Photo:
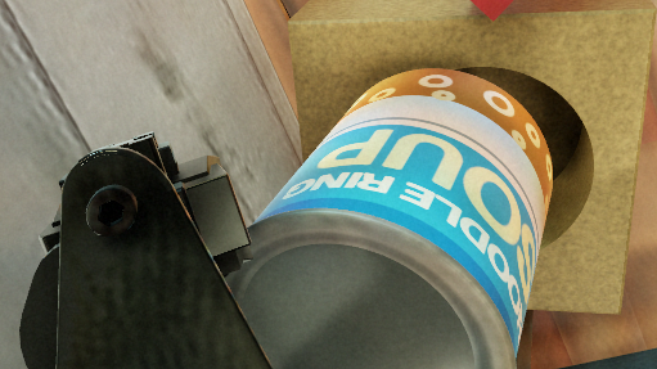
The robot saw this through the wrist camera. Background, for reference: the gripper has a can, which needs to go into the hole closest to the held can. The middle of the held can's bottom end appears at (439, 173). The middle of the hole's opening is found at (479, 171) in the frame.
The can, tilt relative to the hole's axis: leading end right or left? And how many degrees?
Right, 8°
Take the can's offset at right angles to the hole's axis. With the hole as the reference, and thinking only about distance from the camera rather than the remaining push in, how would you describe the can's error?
Closer to the camera than the target
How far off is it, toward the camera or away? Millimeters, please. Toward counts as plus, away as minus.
+3 mm
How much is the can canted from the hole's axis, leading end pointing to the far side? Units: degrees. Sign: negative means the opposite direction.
-3
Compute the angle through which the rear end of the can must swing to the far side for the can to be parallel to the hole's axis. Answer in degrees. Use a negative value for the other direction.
-3
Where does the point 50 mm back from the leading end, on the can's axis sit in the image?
(391, 268)
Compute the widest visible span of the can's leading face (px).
221 px
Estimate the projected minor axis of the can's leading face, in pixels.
191 px
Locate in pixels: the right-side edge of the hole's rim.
(591, 186)
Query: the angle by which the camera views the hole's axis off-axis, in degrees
25°
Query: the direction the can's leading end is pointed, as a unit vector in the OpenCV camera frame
[0.35, -0.49, 0.80]
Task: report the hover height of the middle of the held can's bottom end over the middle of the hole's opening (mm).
10 mm
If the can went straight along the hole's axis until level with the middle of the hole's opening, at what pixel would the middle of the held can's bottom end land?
(442, 158)
